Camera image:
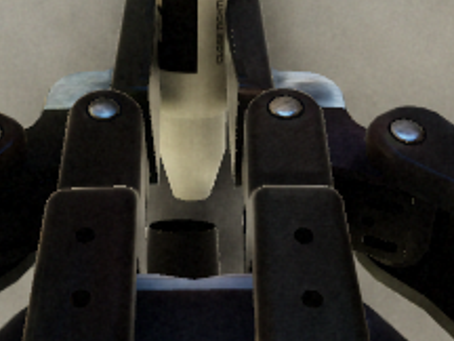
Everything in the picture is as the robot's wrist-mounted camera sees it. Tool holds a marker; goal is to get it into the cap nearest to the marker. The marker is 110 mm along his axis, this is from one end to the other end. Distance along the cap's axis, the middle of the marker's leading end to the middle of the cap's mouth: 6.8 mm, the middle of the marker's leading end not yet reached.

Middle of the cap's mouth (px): (182, 227)
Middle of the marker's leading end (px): (191, 193)
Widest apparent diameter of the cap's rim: 67 px
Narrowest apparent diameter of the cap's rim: 13 px
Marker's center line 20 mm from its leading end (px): (192, 103)
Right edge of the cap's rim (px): (216, 227)
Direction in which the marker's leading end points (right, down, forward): [-0.01, 0.99, 0.10]
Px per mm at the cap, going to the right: 4.7
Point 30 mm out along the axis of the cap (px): (184, 84)
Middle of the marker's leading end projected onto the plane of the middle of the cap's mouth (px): (191, 225)
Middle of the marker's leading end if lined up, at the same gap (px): (182, 194)
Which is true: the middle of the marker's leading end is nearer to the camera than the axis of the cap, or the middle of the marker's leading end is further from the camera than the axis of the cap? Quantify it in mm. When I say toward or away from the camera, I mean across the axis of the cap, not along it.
Hard to tell from this view: probably between 6.0 mm nearer and 4.0 mm further. I'd look again from closer, or from another side.
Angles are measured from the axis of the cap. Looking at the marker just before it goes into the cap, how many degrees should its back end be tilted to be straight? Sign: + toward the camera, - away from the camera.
-14°
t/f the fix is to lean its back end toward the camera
false
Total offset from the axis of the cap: 2.5 mm
